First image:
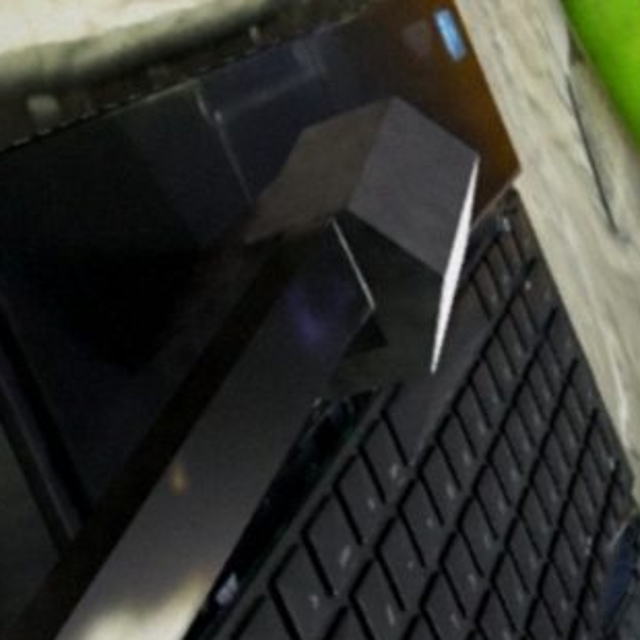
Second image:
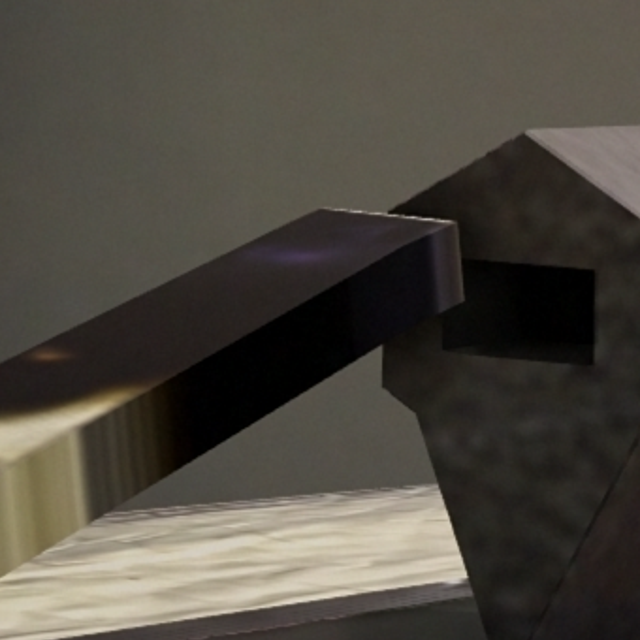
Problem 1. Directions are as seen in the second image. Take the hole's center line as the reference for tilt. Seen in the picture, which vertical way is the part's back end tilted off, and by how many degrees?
Down, 11.3°
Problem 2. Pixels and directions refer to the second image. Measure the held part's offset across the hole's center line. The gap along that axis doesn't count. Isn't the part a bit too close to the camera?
No
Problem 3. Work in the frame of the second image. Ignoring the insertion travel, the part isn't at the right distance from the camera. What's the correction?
Bring it closer to the camera.
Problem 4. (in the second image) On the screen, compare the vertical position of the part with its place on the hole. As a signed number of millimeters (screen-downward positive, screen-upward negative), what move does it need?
+7.5 mm
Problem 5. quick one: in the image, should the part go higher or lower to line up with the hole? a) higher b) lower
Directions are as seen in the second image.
b
